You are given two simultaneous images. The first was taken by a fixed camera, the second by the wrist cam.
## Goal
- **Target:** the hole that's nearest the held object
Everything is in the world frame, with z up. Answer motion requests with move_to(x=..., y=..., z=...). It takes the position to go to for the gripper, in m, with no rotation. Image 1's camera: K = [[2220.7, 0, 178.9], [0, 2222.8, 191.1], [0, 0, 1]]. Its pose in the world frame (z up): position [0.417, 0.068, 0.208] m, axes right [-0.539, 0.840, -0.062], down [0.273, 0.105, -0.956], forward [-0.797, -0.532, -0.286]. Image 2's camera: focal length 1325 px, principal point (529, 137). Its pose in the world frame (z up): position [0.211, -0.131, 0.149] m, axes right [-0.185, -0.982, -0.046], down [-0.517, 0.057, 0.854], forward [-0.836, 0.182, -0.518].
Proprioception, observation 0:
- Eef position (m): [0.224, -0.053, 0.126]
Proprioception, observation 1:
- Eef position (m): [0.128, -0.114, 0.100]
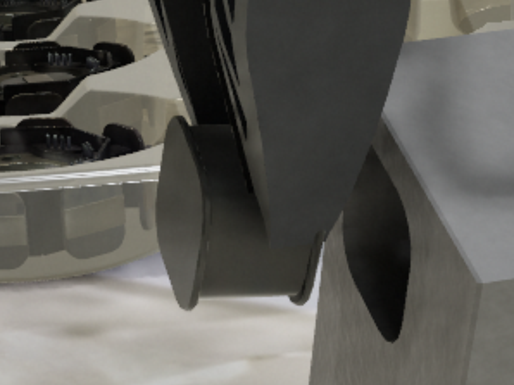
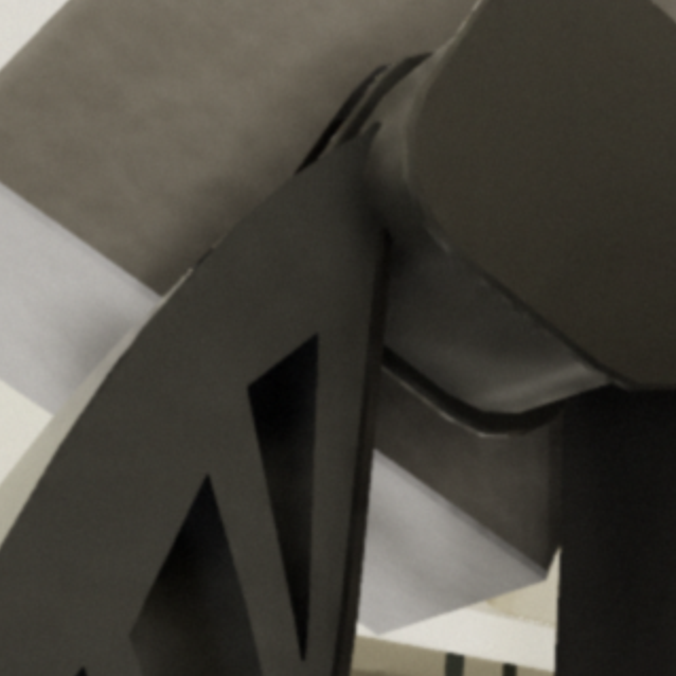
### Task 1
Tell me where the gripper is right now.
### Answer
[0.128, -0.114, 0.100]
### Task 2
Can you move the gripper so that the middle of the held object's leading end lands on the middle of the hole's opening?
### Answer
move_to(x=0.113, y=-0.109, z=0.091)
